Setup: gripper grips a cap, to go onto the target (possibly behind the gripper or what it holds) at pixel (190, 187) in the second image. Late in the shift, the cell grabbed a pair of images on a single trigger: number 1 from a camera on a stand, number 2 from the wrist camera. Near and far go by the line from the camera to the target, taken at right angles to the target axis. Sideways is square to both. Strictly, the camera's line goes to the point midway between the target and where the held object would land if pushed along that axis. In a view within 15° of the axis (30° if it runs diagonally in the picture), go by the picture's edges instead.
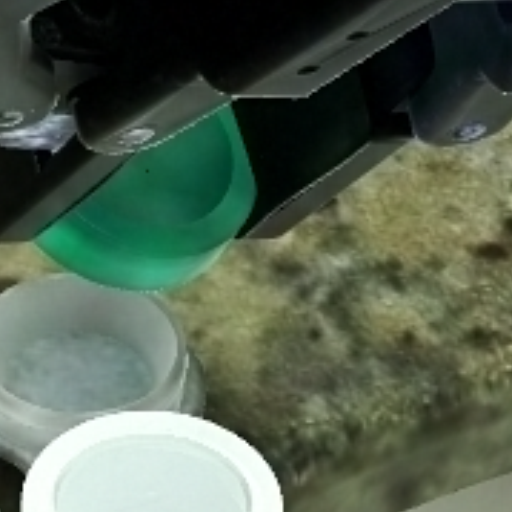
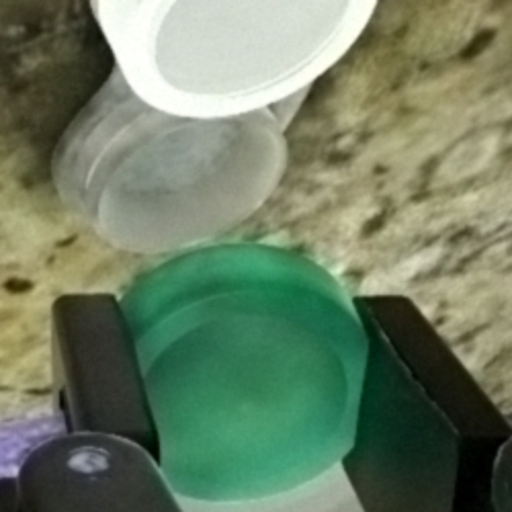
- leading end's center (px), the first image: (113, 182)
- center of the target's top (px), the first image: (77, 343)
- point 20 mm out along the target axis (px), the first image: (80, 219)
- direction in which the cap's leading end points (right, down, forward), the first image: [-0.37, 0.48, 0.80]
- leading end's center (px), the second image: (228, 352)
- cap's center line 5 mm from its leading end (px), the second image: (235, 379)
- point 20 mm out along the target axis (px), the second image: (251, 313)
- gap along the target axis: 0.0240 m
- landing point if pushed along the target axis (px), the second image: (157, 198)
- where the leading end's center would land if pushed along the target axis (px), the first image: (109, 330)
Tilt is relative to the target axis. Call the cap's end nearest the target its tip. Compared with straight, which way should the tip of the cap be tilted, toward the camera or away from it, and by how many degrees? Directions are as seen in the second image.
Toward the camera, 25°
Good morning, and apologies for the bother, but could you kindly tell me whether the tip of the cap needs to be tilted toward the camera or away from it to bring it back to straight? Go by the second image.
Toward
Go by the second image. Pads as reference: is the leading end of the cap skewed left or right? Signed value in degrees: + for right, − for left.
0
